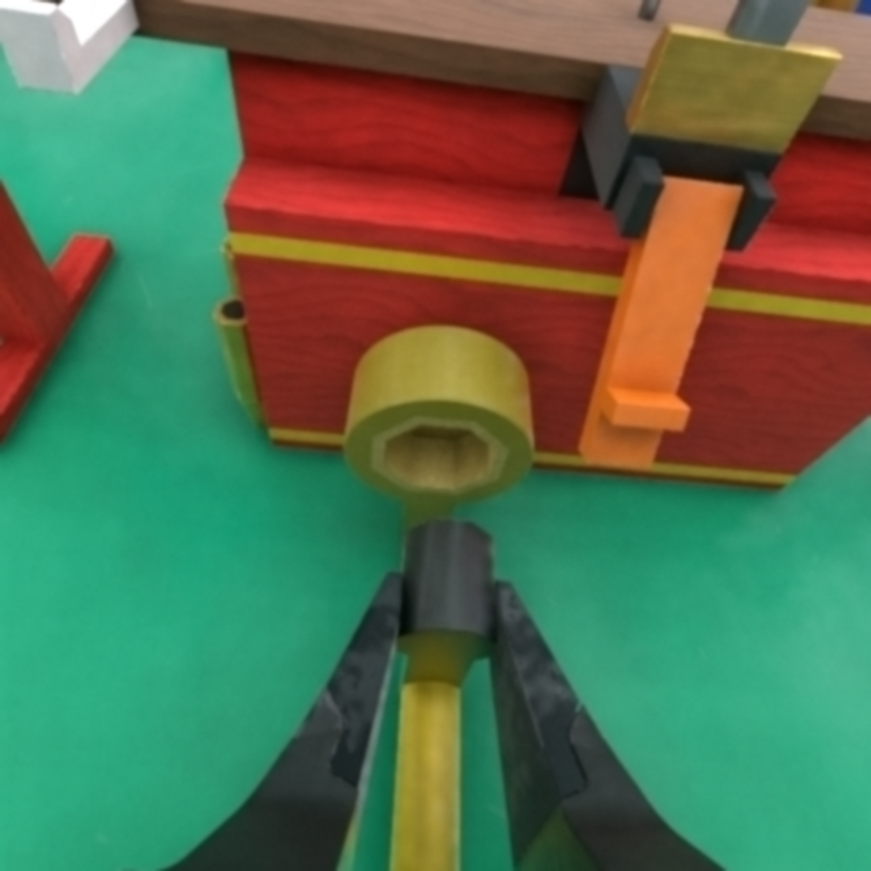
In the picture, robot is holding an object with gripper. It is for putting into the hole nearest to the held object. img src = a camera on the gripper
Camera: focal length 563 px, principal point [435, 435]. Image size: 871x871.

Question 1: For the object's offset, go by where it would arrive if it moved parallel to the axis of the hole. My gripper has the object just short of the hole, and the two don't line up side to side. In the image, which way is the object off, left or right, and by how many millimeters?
Right, 3 mm
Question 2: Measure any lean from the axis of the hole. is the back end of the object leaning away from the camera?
no
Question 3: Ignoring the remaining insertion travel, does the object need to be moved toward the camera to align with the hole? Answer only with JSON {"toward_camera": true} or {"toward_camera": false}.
{"toward_camera": true}
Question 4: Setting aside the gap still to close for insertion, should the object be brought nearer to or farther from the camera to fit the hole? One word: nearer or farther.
nearer
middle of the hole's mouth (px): [438, 459]
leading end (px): [447, 541]
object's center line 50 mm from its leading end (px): [443, 765]
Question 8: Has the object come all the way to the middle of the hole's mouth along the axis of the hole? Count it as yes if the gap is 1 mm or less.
no
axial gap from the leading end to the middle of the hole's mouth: 0.015 m
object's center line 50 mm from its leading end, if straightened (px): [442, 767]
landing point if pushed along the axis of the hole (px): [448, 489]
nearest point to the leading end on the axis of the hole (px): [436, 514]
